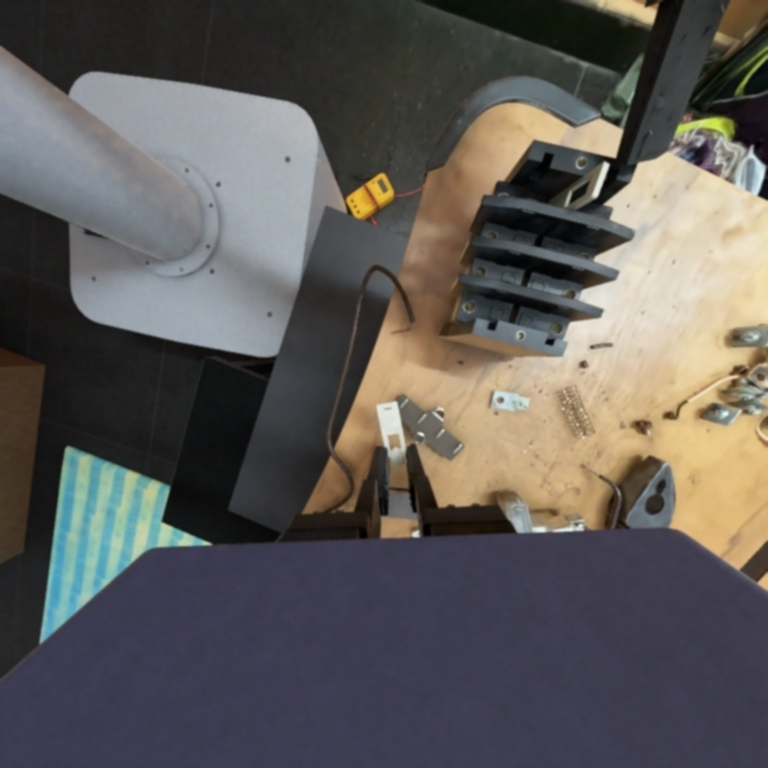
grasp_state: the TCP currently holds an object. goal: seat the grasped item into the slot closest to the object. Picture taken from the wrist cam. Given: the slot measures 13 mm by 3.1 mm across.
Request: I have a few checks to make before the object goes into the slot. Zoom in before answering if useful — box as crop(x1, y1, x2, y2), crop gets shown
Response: crop(340, 380, 460, 500)
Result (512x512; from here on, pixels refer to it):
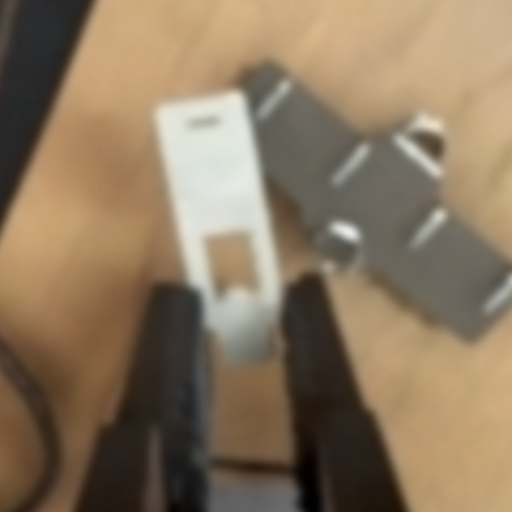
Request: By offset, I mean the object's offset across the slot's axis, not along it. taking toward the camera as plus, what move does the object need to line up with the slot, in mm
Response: +5.5 mm
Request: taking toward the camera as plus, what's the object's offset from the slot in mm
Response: -5.5 mm
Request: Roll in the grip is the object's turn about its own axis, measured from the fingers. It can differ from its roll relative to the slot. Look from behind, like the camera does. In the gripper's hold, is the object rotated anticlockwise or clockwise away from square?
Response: It's rotated clockwise by 8 degrees.
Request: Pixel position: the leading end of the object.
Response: (249, 361)
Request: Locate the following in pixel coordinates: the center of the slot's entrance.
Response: (248, 466)
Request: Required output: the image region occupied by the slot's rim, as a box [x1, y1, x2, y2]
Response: [201, 455, 295, 477]
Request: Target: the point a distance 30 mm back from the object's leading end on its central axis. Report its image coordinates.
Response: (210, 162)
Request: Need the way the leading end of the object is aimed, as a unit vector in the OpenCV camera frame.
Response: [0.19, 0.97, 0.15]
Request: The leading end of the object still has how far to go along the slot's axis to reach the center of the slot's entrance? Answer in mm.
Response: 12.7 mm
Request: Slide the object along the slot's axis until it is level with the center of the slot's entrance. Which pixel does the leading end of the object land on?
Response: (245, 443)
